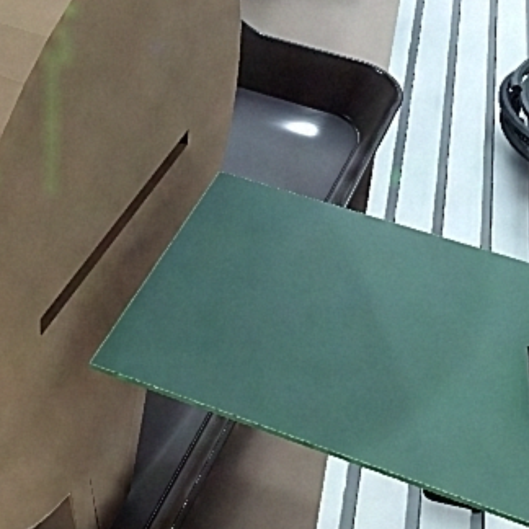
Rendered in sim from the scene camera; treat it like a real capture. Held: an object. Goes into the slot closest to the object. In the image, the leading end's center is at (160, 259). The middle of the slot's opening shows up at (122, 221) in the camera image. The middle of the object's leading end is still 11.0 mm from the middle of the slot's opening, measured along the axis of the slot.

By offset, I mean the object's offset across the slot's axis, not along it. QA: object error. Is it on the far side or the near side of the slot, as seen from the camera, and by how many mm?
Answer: Far side, 7 mm
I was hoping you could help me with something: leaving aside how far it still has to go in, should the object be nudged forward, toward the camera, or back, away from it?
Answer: forward
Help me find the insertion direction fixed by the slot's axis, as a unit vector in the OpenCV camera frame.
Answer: [-0.92, -0.27, 0.29]
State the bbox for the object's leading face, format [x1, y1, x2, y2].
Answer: [89, 170, 219, 367]
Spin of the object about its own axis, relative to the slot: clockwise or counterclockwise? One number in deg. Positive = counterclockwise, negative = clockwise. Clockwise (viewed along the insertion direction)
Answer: 1
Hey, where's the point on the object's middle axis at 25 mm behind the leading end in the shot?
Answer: (251, 288)
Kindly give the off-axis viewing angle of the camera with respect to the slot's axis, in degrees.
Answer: 71
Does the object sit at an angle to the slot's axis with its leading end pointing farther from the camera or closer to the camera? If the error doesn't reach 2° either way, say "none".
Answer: none
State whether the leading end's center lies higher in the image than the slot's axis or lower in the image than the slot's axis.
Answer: Lower
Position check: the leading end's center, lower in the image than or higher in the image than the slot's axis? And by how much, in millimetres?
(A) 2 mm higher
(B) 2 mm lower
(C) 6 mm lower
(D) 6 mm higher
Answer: C
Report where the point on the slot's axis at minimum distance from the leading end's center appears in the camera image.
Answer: (161, 235)
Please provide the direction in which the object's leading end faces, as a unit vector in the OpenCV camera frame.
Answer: [-0.92, -0.25, 0.30]
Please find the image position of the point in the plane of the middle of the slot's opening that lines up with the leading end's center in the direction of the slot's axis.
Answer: (122, 246)
